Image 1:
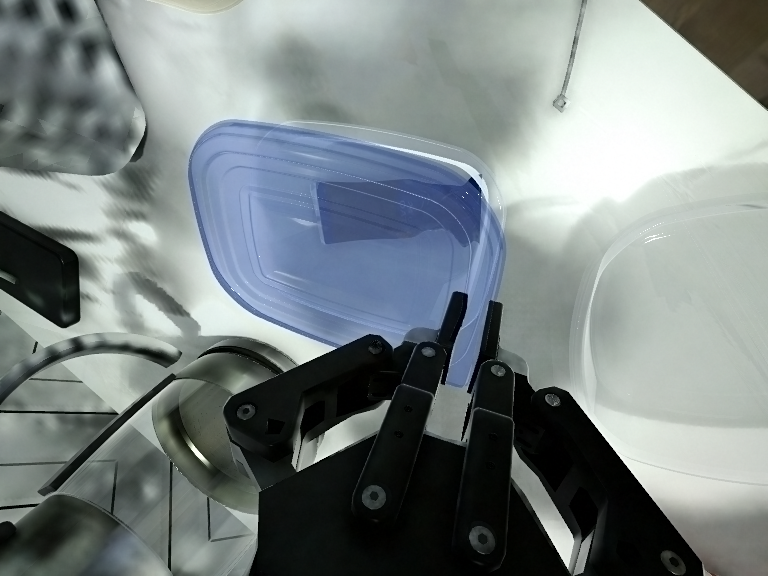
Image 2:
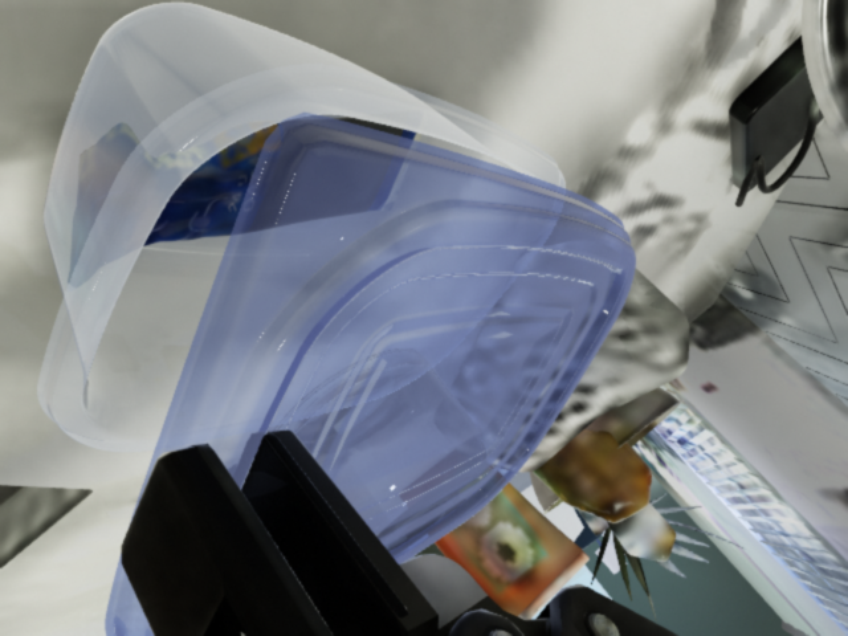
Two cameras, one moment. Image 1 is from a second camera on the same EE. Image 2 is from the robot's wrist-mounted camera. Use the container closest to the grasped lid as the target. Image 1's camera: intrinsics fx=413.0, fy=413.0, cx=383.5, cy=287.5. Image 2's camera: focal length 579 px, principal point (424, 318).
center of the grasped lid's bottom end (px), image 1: (332, 257)
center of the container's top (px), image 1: (360, 236)
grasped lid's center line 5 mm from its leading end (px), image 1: (327, 262)
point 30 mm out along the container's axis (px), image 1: (337, 251)
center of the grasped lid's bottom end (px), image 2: (445, 405)
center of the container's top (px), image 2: (368, 302)
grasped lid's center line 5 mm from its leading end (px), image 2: (459, 417)
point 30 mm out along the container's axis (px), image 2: (429, 380)
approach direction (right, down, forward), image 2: [-0.58, -0.71, 0.40]
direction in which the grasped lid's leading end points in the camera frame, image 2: [-0.70, -0.53, 0.48]
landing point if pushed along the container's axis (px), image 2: (366, 302)
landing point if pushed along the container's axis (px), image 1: (361, 236)
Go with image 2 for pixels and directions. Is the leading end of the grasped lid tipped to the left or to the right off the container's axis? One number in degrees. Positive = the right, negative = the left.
-11.6
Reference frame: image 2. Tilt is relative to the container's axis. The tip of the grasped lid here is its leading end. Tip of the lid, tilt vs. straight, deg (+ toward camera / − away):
-6.3°
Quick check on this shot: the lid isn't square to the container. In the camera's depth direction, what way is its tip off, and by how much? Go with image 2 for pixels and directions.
Away from the camera, 6.3°
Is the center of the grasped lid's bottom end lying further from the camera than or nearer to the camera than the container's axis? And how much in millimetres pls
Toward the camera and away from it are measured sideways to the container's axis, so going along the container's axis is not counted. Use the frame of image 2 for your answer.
1.0 mm nearer
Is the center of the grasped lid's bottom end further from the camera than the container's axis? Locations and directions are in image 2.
no
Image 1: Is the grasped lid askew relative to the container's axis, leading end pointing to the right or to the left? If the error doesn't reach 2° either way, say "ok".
right
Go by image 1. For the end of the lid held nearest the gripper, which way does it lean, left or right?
left
